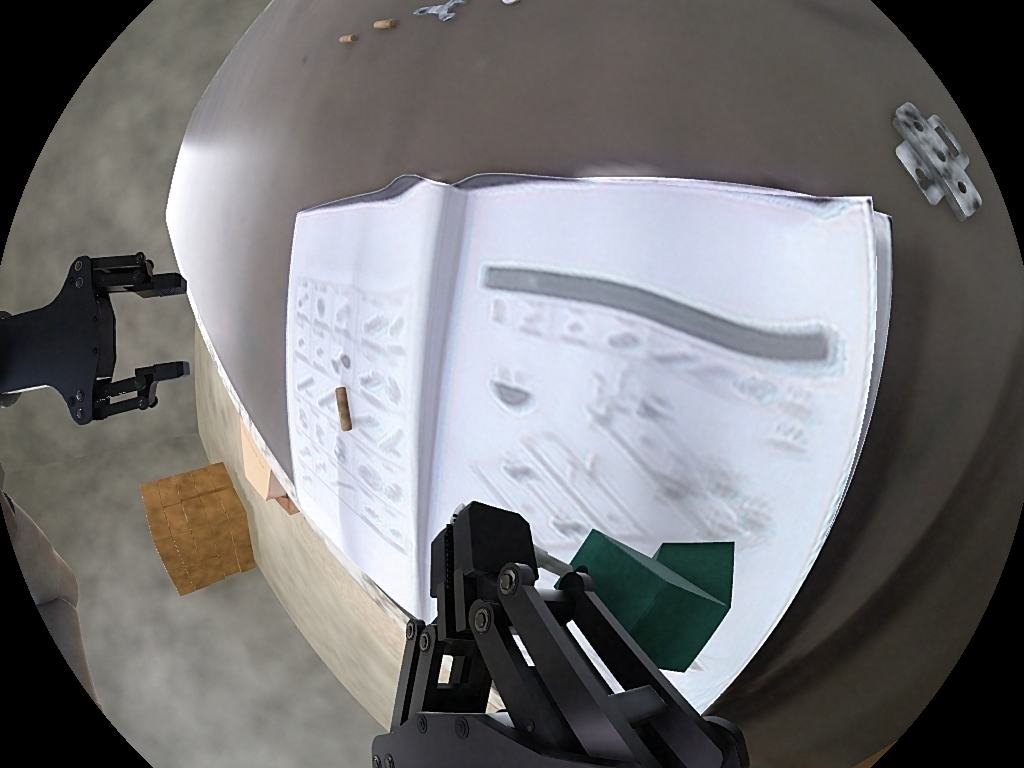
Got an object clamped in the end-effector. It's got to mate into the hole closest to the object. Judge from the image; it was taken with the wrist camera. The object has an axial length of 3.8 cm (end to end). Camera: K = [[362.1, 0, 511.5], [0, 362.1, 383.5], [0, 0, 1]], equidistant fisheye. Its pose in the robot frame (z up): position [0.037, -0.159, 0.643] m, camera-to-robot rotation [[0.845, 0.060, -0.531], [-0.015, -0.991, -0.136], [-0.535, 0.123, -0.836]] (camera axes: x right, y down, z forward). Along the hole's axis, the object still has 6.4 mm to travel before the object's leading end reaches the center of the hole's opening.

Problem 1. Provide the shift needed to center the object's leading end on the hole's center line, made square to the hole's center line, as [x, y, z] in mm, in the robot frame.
[-1.9, -0.7, -1.4]
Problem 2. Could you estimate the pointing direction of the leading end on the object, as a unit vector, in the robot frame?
[0.62, -0.60, -0.51]
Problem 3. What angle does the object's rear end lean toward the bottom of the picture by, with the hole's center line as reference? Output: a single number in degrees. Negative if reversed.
-1.0
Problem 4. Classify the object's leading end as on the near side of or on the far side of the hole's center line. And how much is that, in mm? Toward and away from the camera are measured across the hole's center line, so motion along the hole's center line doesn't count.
2 mm to the near side
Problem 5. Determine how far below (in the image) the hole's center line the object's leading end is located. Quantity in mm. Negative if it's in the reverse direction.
0
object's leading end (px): (567, 571)
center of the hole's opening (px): (579, 576)
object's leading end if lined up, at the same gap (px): (563, 569)
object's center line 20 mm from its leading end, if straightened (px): (512, 546)
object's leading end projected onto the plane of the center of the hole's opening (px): (583, 578)
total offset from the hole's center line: 2 mm
